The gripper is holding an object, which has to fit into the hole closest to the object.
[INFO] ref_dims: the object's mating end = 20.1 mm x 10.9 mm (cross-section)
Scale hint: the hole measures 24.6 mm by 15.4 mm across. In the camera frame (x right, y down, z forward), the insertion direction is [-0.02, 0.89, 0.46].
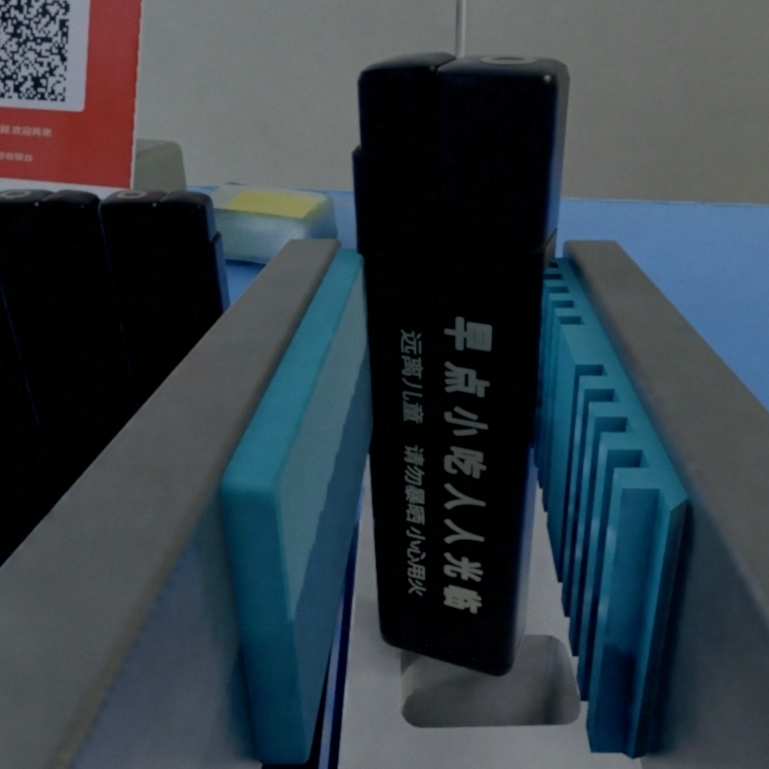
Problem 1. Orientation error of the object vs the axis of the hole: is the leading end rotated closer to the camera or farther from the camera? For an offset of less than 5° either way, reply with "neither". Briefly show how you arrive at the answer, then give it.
Leading end at (452, 634)
50 mm back along its center line: (455, 328)
If it were straight, that would be at (464, 320)
The difference has a component of 7.7 px closer to the camera
At about 3.62 px/mm, that's 7.7 / 3.62 = 2.1 mm
Its tail end leans asin(2.1 / 50) = 2° that way, so its leading end points farther from the camera
Final answer: neither
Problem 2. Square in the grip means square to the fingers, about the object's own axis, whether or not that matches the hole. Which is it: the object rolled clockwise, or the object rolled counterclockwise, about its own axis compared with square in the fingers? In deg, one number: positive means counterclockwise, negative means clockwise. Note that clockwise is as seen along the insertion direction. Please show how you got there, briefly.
Across its leading end, its midline runs from (389, 616) to (519, 653)
Square in the fingers, that would run from (383, 633) to (521, 635)
So it's rolled about 19° clockwise
Final answer: -19
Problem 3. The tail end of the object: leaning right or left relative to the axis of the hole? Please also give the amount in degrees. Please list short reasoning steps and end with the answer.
Leading end at (452, 634)
50 mm back along its center line: (455, 328)
If it were straight, that would be at (464, 320)
The difference has a component of 7.3 px left
At about 8.78 px/mm, that's 7.3 / 8.78 = 0.8 mm
Its tail end leans asin(0.8 / 50) = 1° that way, so its leading end points right
Final answer: Left, 1°
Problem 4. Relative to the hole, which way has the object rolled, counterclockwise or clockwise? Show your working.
Across its leading end, its midline runs from (389, 616) to (519, 653)
Matched to the hole, that would run from (383, 636) to (521, 632)
So it's rolled about 22° clockwise
Final answer: Clockwise
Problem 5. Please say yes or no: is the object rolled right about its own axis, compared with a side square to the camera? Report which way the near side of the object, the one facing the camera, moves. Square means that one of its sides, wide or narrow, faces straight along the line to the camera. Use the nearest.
No
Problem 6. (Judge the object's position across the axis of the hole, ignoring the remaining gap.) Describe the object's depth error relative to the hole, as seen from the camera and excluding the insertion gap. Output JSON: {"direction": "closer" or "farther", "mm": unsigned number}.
{"direction": "farther", "mm": 5.3}
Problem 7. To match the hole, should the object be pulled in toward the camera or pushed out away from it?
Pulled in
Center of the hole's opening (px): (487, 678)
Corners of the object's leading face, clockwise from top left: (402, 590), (528, 624), (509, 685), (374, 644)
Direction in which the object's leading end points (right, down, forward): [0.00, 0.87, 0.50]
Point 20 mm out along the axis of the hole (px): (495, 569)
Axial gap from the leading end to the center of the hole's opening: 2.2 mm
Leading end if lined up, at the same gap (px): (488, 667)
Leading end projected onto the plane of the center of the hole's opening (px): (452, 645)
